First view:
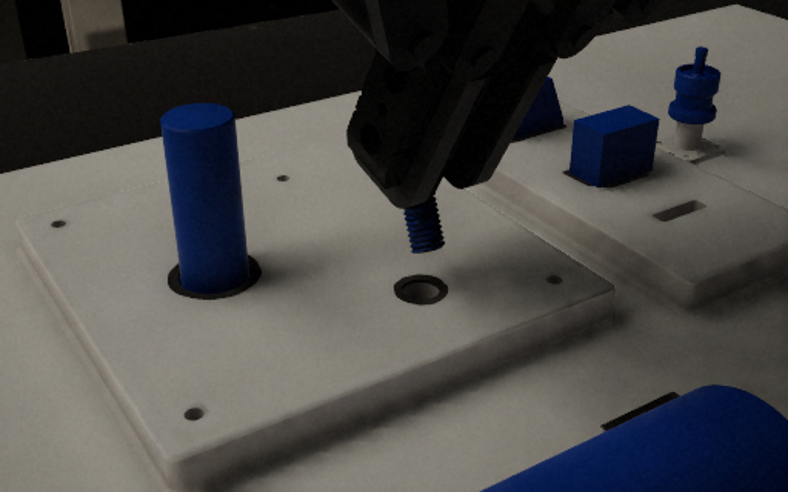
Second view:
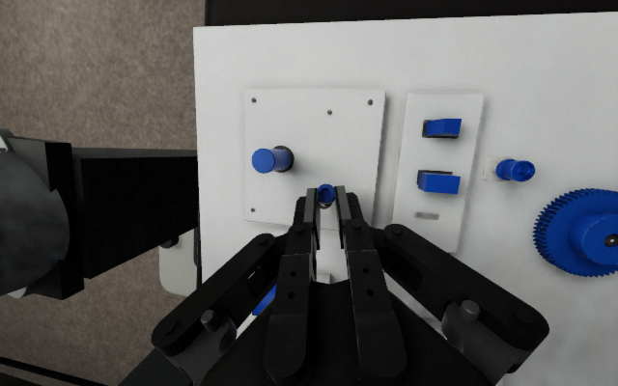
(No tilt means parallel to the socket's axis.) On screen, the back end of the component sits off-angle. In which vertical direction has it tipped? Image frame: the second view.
Up
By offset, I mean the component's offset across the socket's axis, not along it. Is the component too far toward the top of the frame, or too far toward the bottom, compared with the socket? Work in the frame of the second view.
Too far toward the top
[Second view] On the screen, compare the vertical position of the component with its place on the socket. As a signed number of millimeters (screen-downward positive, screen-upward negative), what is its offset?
-2.1 mm
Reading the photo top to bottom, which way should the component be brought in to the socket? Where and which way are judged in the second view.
Toward the bottom
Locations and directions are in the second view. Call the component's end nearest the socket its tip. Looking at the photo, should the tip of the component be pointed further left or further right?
It should be pointed further right.
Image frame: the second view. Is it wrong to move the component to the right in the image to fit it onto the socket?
Yes
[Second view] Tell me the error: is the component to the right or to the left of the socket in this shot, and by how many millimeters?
To the right, 3.7 millimeters
